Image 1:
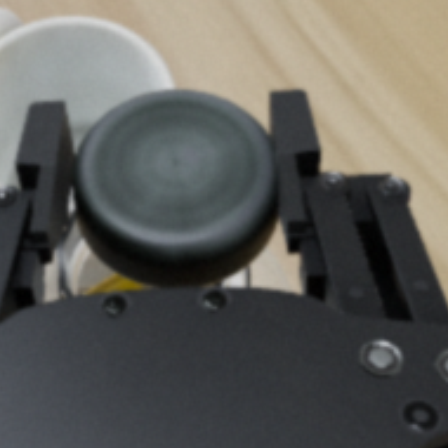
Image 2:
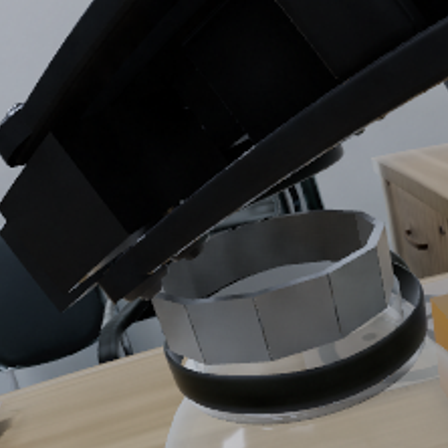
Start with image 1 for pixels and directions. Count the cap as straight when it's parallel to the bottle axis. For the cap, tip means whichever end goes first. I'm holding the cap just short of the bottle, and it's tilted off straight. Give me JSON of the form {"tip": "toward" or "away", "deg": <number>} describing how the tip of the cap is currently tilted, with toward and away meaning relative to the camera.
{"tip": "toward", "deg": 10}
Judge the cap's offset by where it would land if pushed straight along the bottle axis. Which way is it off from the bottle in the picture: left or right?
Right
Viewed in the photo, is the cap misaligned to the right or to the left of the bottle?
Right
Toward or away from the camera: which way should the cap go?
Toward the camera
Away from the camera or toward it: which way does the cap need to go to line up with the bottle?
toward
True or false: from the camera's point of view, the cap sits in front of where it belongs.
False
